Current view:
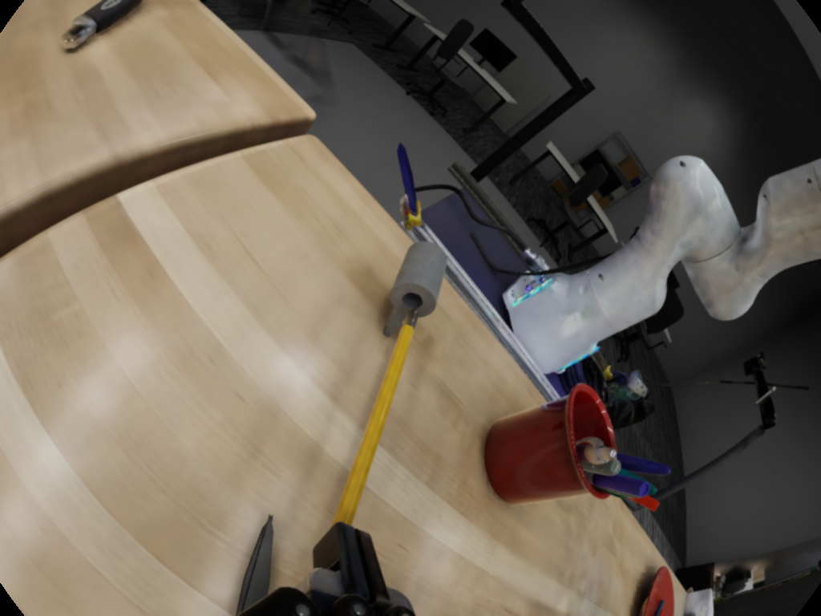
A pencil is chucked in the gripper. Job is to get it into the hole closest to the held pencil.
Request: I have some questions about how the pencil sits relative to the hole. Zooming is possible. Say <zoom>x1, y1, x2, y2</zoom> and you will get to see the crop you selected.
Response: <zoom>360, 280, 460, 380</zoom>
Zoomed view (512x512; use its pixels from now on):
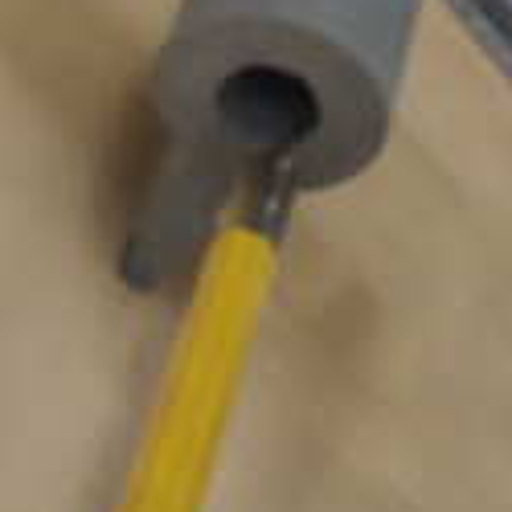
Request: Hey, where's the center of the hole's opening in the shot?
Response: (269,106)
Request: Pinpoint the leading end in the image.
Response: (274,163)
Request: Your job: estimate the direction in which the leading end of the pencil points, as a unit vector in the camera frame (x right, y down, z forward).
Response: [0.23, -0.67, 0.71]
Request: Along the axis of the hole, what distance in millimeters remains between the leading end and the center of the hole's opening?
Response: 6 mm
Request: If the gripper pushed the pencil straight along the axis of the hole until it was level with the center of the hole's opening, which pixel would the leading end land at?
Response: (286,126)
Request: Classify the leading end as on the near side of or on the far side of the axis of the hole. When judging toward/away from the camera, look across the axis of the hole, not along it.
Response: far side
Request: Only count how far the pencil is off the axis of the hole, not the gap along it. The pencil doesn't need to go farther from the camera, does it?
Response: No, it doesn't.
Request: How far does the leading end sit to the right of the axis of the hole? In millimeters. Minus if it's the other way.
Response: 3
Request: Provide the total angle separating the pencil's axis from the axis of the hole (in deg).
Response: 1.3°
